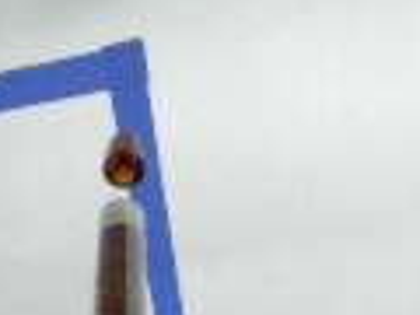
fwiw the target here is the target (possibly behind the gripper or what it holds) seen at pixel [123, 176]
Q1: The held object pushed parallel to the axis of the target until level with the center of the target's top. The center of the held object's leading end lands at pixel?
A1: (123, 180)
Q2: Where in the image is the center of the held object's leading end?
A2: (122, 216)
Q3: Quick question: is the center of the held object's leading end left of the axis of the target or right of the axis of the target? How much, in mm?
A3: 0.3 mm left
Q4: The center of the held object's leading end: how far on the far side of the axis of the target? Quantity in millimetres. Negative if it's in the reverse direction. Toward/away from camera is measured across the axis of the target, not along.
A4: 1.9
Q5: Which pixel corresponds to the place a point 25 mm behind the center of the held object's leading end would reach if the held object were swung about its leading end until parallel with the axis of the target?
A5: (121, 254)
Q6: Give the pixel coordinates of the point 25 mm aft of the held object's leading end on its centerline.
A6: (121, 254)
